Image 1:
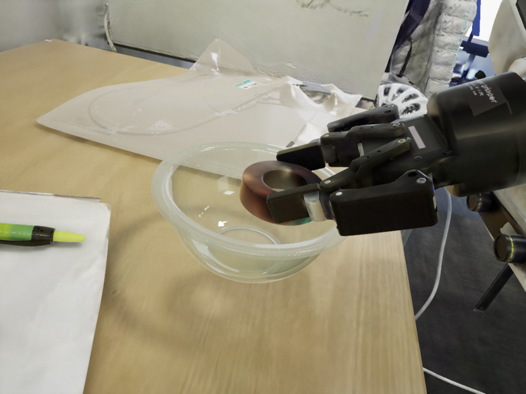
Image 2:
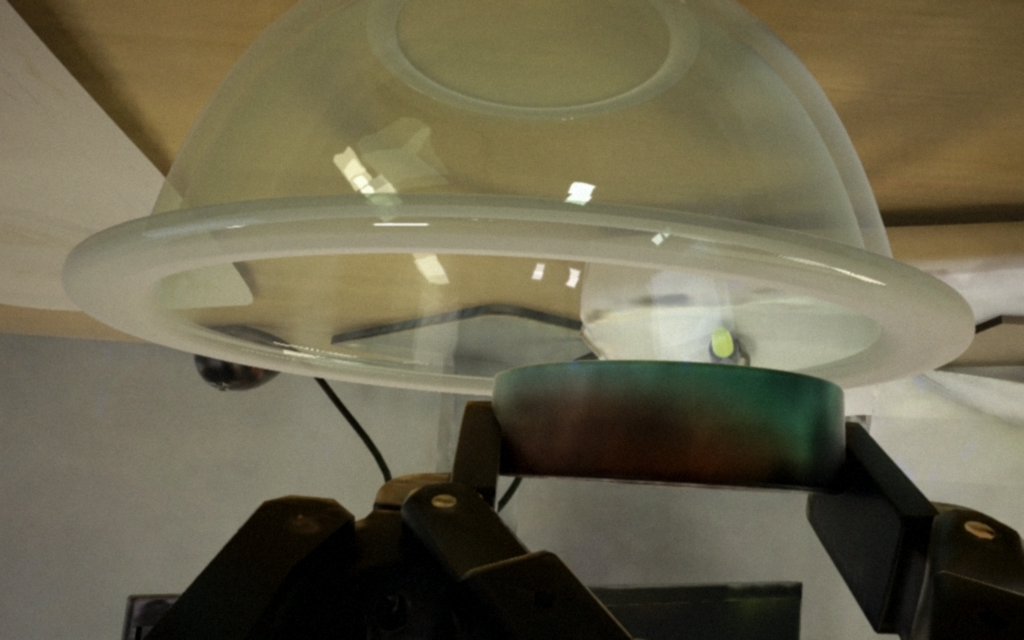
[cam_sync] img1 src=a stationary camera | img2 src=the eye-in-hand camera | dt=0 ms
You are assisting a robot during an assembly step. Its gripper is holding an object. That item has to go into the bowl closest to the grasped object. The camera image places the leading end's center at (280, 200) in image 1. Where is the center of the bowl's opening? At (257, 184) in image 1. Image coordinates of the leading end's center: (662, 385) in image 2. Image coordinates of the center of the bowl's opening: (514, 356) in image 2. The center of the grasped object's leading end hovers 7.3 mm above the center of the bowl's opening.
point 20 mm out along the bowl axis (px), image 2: (508, 447)
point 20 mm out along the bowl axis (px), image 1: (261, 165)
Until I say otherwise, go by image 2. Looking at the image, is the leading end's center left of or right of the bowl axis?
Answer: right
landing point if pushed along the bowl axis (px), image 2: (663, 348)
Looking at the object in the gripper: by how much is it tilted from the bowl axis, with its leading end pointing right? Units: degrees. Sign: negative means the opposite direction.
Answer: 0
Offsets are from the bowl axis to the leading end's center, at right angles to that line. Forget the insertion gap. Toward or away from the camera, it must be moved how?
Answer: Away from the camera
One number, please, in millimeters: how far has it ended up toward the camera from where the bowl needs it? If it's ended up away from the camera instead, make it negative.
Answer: +18.7 mm
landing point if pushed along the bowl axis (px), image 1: (278, 208)
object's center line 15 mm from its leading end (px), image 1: (283, 185)
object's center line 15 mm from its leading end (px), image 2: (660, 463)
